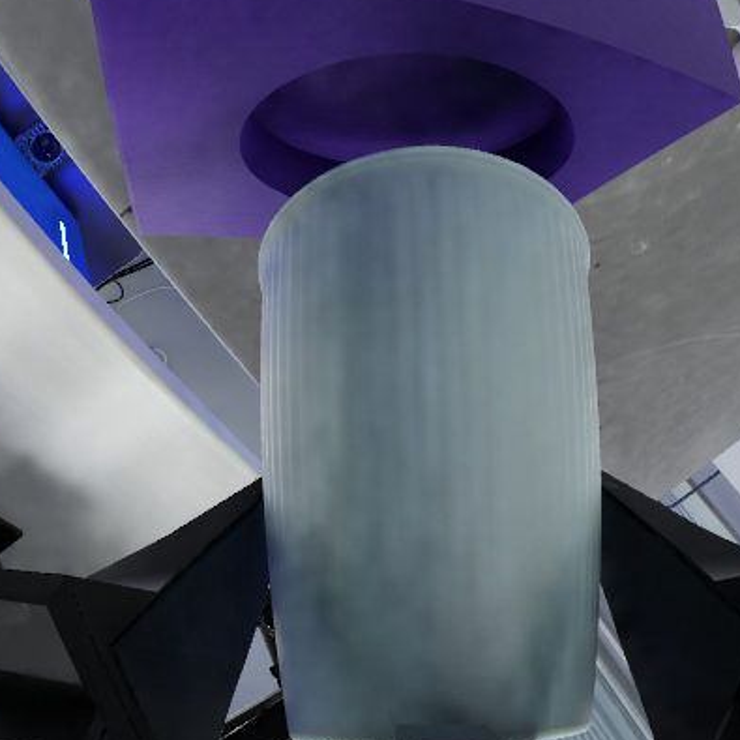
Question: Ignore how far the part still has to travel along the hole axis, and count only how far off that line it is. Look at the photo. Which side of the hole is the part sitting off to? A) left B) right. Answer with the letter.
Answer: B

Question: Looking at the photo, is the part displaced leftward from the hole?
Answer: No

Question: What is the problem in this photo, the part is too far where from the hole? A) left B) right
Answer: B

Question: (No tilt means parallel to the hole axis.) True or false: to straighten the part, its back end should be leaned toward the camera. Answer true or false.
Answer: false

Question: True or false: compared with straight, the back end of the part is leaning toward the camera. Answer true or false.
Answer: true

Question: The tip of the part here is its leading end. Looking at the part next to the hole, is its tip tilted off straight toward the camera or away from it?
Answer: Its tip is tilted off away from the camera.
